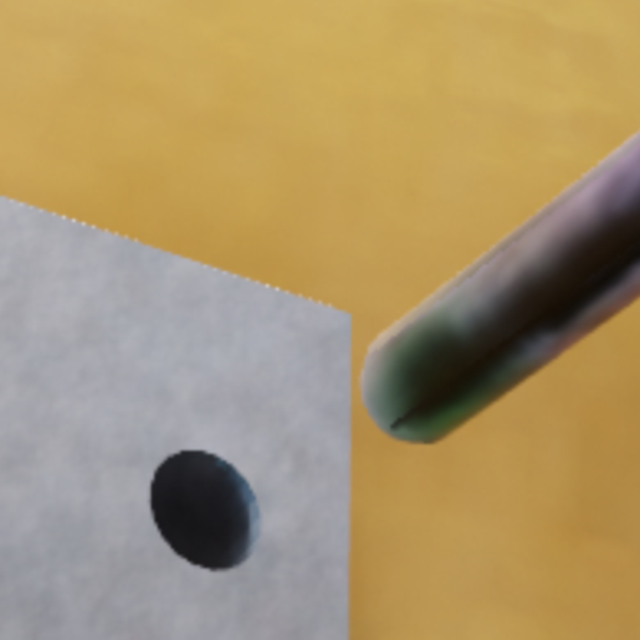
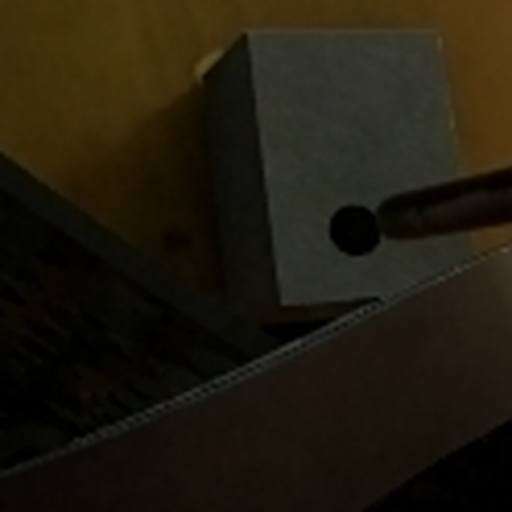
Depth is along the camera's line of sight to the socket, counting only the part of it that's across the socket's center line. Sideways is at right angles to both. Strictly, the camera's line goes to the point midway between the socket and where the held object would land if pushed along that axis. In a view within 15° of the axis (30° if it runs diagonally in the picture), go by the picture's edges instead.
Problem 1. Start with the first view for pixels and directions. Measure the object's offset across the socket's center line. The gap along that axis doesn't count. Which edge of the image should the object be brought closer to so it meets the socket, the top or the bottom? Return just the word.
top

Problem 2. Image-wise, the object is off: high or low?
Low

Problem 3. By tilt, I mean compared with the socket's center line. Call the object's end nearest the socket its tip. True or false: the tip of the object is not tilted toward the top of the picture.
False

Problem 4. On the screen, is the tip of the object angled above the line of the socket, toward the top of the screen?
Yes

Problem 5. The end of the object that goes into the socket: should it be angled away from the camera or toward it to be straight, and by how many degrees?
Away from the camera, 4°

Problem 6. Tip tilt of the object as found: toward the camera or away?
As found, the tip is tilted 4° toward the camera.
